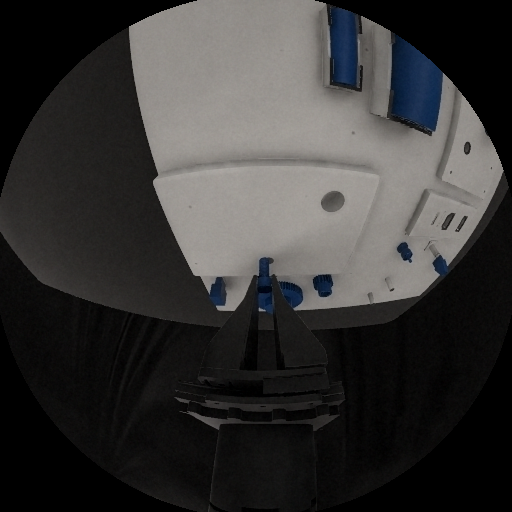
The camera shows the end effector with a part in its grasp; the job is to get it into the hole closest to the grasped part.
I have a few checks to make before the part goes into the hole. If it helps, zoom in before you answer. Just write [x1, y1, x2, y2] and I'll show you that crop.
[200, 240, 300, 340]
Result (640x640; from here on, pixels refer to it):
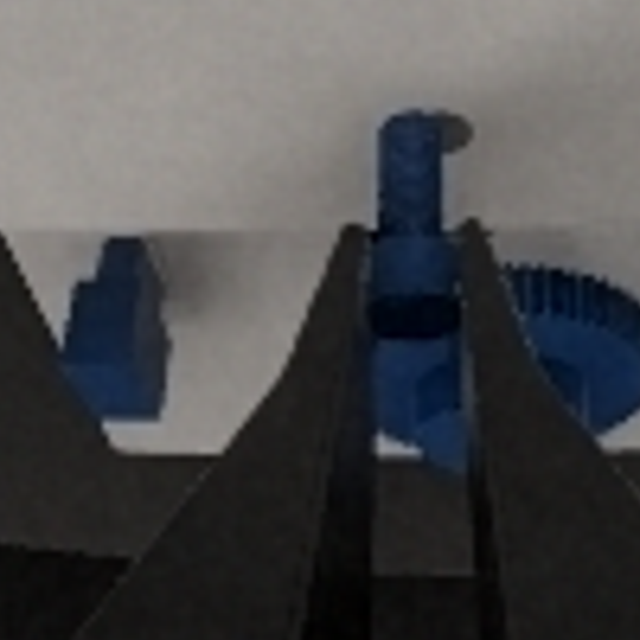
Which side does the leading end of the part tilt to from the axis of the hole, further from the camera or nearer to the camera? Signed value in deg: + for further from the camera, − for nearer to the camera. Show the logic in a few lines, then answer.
Leading end at (410, 130)
20 mm back along its center line: (411, 258)
If it were straight, that would be at (411, 255)
The difference has a component of 3.2 px further from the camera
At about 4.54 px/mm, that's 3.2 / 4.54 = 0.7 mm
Its tail end leans asin(0.7 / 20) = 2° that way, so its leading end points nearer to the camera
Answer: -2
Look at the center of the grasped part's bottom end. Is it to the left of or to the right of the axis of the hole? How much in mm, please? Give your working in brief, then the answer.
Leading end at (410, 130), hole at (439, 134)
Gap along the axis ≈ 0.6 mm
Pushed straight in, it lands at (410, 126)
Its miss has a component of 28.4 px to the left
Scale that way ≈ 7.47 px/mm
Offset = 28.4 / 7.47 = 3.8 mm
Answer: Left, 3.8 mm
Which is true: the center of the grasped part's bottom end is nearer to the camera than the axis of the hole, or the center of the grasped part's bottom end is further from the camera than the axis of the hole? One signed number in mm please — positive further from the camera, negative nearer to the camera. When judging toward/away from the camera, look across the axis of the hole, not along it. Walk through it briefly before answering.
Leading end at (410, 130), hole at (439, 134)
Gap along the axis ≈ 0.6 mm
Pushed straight in, it lands at (410, 126)
Its miss has a component of 8.0 px nearer to the camera
Scale that way ≈ 4.81 px/mm
Offset = 8.0 / 4.81 = 1.7 mm
Answer: -1.7
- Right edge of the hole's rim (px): (472, 133)
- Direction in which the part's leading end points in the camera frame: [0.02, -0.77, 0.64]
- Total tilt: 2°
